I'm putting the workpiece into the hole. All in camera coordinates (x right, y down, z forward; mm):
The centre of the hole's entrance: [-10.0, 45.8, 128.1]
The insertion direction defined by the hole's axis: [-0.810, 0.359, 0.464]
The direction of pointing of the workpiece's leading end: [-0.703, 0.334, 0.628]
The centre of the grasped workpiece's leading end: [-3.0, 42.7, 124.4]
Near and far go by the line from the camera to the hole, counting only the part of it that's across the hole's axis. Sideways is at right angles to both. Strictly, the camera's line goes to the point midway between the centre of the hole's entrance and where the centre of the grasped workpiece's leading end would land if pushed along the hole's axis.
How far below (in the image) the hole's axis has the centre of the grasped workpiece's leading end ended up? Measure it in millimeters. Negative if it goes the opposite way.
-0.2

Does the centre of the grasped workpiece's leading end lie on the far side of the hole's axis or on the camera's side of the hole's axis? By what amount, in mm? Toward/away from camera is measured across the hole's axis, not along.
0.3 mm to the far side

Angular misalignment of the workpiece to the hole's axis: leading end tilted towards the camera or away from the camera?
Away

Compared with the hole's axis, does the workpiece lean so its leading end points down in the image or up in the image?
Up
